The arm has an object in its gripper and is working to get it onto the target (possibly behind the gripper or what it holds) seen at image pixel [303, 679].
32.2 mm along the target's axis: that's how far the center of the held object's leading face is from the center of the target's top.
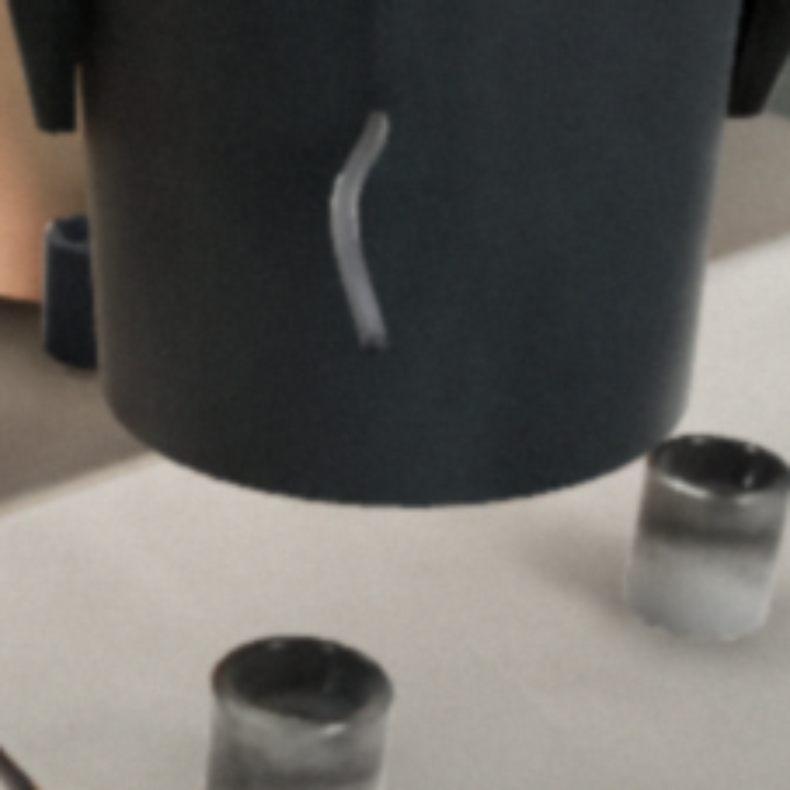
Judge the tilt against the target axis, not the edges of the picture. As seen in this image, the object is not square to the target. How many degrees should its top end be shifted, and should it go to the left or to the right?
4 degrees, to the right

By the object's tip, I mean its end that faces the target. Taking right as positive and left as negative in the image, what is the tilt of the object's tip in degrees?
4°

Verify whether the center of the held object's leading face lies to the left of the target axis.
No

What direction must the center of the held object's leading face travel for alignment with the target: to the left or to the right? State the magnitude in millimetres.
5.4 mm left

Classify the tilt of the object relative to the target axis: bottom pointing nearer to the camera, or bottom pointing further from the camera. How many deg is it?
1° further
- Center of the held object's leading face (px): (394, 375)
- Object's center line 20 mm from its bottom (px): (400, 155)
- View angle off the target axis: 59°
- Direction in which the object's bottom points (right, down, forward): [-0.01, 0.85, 0.53]
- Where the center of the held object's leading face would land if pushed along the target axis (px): (359, 683)
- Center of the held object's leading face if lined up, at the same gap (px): (333, 370)
